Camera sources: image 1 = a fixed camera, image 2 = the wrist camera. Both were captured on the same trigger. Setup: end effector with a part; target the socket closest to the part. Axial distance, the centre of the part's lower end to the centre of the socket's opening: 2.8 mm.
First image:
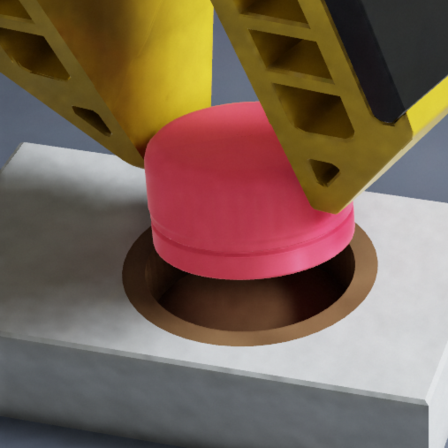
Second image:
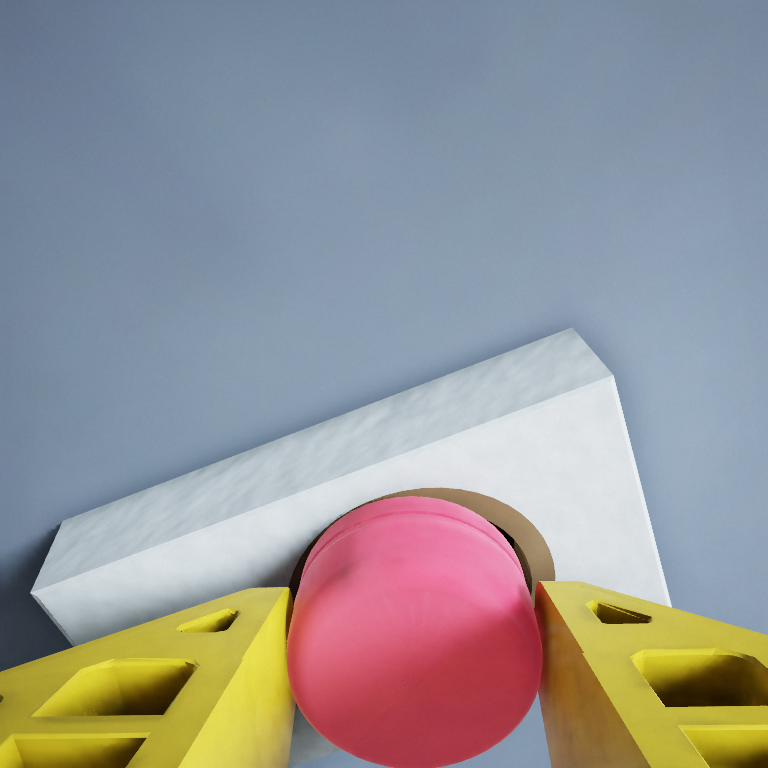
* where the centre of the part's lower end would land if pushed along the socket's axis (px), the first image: [255, 249]
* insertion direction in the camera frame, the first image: [-0.01, 0.78, 0.62]
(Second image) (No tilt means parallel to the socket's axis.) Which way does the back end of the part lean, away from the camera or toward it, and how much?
Toward the camera, 8 degrees.
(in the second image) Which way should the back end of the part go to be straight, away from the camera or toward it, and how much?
Away from the camera, 8 degrees.
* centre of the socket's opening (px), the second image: [423, 600]
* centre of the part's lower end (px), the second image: [412, 594]
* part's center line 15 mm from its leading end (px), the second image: [413, 669]
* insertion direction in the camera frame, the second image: [-0.10, -0.45, 0.89]
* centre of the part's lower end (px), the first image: [254, 235]
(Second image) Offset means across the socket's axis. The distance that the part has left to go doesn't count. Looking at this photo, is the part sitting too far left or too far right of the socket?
It's sitting too far left.
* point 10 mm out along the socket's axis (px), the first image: [246, 213]
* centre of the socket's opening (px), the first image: [250, 266]
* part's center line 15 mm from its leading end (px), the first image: [247, 146]
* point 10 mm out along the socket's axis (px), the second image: [434, 653]
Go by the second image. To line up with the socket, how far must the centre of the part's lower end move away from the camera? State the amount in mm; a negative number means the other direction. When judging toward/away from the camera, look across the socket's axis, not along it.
4.1
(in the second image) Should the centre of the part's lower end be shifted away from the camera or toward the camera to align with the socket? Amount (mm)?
away, 4.1 mm
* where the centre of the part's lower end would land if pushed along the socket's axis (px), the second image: [409, 580]
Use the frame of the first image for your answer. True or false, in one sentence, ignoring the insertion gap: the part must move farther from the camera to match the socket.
False, it must not move farther from the camera.
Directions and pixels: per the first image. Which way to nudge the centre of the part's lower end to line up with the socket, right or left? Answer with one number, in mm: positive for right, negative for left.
-1.0
